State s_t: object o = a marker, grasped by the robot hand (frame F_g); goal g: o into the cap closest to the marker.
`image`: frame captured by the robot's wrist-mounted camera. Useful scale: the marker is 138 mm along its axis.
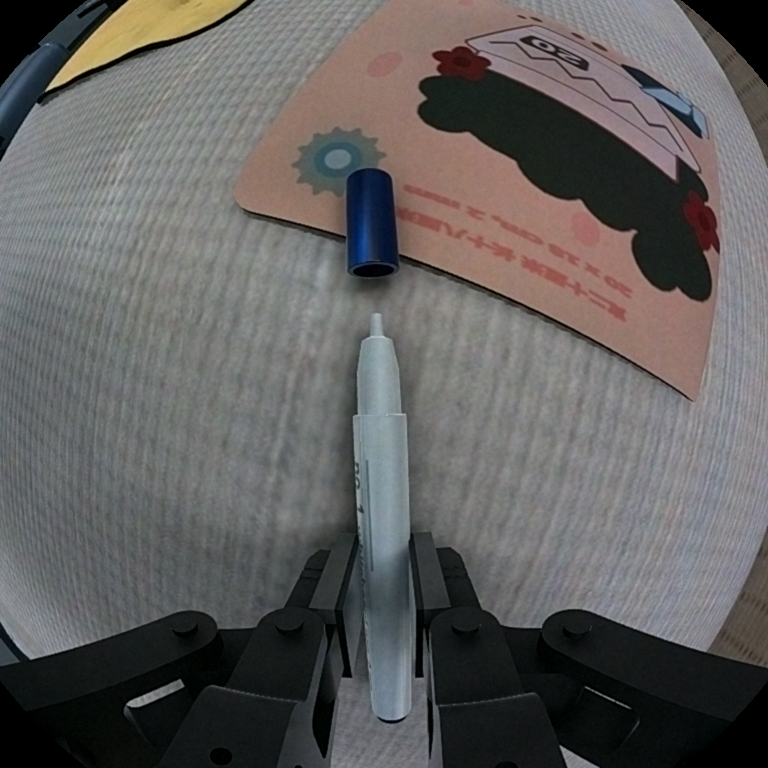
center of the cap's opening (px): (373, 271)
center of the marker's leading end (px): (376, 314)
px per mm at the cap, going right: 3.6
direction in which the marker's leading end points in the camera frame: [-0.04, -1.00, 0.07]
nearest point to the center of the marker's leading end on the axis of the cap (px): (375, 316)
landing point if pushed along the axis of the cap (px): (373, 268)
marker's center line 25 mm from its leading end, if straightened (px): (381, 409)

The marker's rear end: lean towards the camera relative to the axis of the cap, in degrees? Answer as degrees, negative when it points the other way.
5

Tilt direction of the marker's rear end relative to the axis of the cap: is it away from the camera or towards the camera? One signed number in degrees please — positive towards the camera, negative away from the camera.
5

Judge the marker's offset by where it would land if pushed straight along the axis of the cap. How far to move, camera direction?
2.3 mm away from the camera.

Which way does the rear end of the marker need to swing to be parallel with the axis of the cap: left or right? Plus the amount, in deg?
1° right
